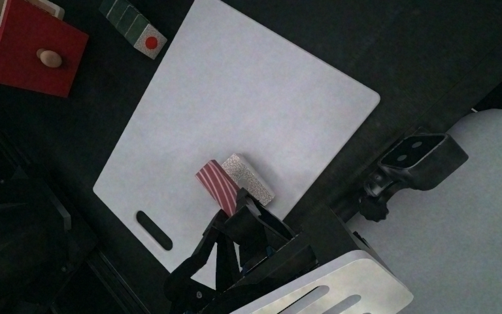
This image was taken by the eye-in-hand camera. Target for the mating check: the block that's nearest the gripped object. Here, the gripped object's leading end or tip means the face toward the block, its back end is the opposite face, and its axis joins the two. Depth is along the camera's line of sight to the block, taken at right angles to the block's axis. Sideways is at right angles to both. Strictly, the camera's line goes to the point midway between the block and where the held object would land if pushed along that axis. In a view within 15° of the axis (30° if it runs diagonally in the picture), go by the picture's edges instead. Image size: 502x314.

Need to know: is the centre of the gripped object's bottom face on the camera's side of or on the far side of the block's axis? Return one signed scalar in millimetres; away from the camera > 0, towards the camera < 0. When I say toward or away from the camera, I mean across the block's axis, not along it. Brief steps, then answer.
Leading end at (230, 194), block at (242, 184)
Gap along the axis ≈ 33.7 mm
Pushed straight on, it lands at (240, 187)
Its miss has a component of 3.5 px away from the camera
Scale that way ≈ 0.79 px/mm
Offset = 3.5 / 0.79 = 4.4 mm
Answer: +4.4
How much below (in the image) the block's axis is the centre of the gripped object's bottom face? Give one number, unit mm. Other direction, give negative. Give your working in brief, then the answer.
Leading end at (230, 194), block at (242, 184)
Gap along the axis ≈ 33.7 mm
Pushed straight on, it lands at (240, 187)
Its miss has a component of 1.8 px down in the image
Scale that way ≈ 0.84 px/mm
Offset = 1.8 / 0.84 = 2.1 mm
Answer: +2.1
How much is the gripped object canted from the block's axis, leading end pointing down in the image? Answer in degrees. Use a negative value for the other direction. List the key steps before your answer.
Leading end at (230, 194)
10 mm back along its center line: (226, 196)
If it were straight, that would be at (226, 196)
The difference has a component of 0.1 px down in the image
At about 1.04 px/mm, that's 0.1 / 1.04 = 0.1 mm
Its back end leans asin(0.1 / 10) = 1° that way, so its leading end points up in the image
Answer: -1
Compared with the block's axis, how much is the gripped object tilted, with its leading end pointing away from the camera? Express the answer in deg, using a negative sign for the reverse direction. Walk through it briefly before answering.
If it were straight, the gripped object would be seen about 25° from end-on
It's seen about 25° from end-on
Its back end leans 25 - 25 = 0°
Answer: 0
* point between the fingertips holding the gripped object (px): (233, 200)
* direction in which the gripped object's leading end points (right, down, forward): [0.26, -0.03, 0.96]
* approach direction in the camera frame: [0.27, -0.03, 0.96]
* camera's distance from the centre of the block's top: 22.6 cm
